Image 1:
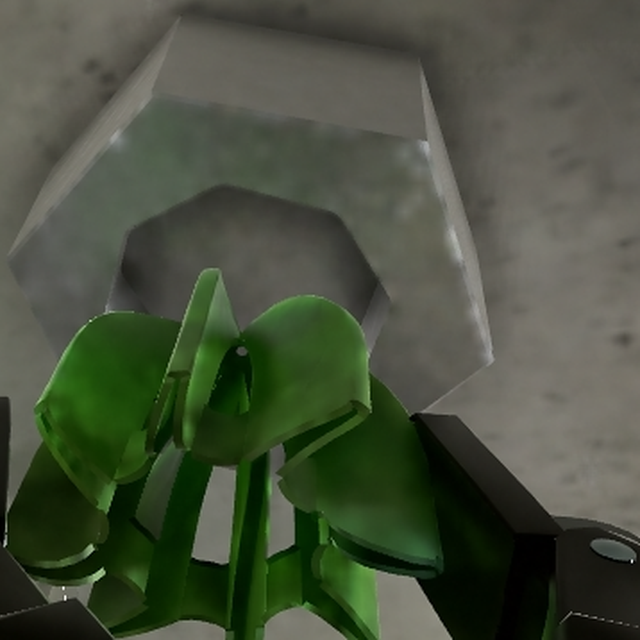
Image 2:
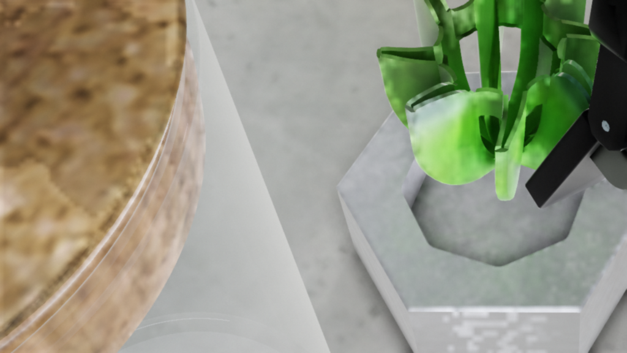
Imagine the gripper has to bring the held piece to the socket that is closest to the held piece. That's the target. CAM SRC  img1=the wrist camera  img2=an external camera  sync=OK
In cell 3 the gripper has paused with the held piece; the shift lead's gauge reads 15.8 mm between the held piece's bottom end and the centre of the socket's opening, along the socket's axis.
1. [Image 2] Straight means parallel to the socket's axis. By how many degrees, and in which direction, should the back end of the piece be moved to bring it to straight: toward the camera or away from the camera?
1.6°, toward the camera
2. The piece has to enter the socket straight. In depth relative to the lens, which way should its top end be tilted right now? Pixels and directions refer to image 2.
Toward the lens
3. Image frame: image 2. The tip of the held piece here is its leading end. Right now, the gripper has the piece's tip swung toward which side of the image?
Left
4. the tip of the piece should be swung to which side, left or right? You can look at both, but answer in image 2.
right
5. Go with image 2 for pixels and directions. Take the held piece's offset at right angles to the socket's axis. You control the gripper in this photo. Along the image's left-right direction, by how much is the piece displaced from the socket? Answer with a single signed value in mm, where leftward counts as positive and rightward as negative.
-3 mm
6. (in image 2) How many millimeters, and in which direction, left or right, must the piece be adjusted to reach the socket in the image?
3 mm, left
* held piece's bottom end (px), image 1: (241, 351)
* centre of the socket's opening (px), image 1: (242, 310)
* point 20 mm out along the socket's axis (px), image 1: (231, 376)
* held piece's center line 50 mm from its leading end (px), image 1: (206, 557)
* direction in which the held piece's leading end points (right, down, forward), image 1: [0.23, -0.50, 0.84]
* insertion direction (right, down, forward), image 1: [0.22, -0.54, 0.82]
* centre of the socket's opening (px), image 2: (494, 183)
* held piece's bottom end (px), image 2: (501, 152)
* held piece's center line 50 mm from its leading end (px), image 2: (499, 35)
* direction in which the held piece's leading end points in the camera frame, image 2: [0.14, 0.54, 0.83]
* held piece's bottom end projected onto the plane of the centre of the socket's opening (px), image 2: (503, 182)
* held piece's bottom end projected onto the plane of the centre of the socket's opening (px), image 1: (249, 300)
